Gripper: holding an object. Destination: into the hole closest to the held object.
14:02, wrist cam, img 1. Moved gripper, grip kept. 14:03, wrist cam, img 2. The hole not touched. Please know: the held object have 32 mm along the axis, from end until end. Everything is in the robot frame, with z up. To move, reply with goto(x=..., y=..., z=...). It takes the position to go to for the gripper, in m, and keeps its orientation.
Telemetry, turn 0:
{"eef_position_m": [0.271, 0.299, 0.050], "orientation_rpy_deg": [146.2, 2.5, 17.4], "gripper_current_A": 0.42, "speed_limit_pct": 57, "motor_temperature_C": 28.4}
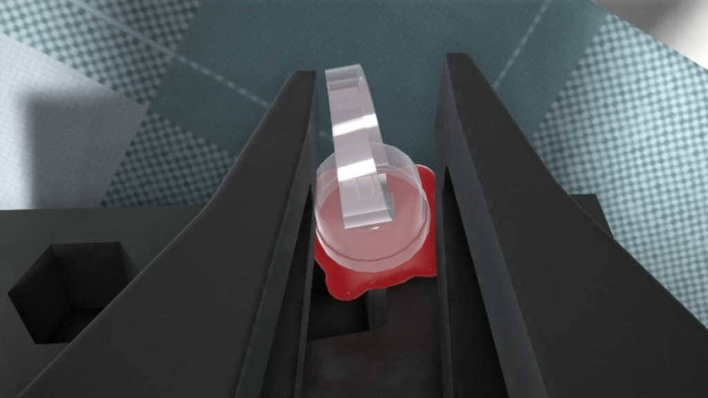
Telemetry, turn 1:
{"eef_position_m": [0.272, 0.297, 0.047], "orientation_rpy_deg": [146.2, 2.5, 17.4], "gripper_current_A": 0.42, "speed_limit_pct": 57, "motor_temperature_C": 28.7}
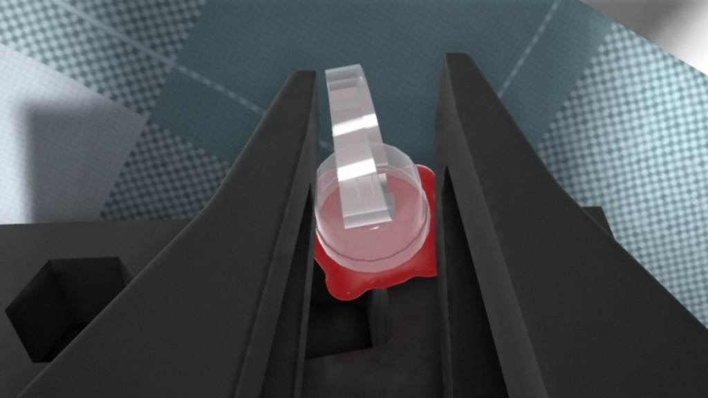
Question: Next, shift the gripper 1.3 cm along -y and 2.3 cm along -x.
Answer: goto(x=0.249, y=0.284, z=0.047)
